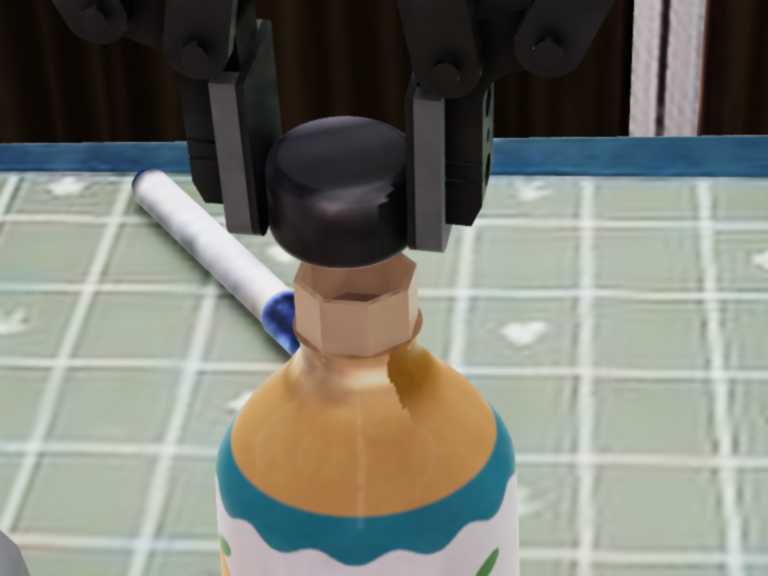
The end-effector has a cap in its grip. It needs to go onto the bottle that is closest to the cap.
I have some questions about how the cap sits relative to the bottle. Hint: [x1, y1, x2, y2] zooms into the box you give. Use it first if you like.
[180, 50, 460, 330]
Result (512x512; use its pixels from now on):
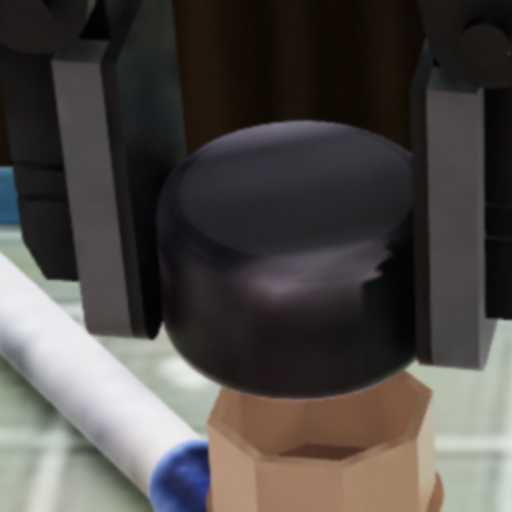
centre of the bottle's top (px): [319, 406]
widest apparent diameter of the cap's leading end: 274 px
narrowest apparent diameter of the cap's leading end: 158 px
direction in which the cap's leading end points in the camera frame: [0.02, 0.80, 0.60]
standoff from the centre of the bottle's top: 7.3 mm
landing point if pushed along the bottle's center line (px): [305, 383]

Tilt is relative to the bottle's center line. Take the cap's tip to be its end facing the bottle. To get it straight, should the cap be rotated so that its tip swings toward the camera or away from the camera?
Toward the camera

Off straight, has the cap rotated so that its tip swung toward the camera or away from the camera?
Away from the camera

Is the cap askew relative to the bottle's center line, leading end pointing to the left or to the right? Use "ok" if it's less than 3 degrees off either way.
ok

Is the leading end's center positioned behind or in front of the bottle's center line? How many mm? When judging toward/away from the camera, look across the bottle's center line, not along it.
4.6 mm behind

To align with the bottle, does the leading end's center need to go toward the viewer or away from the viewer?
toward
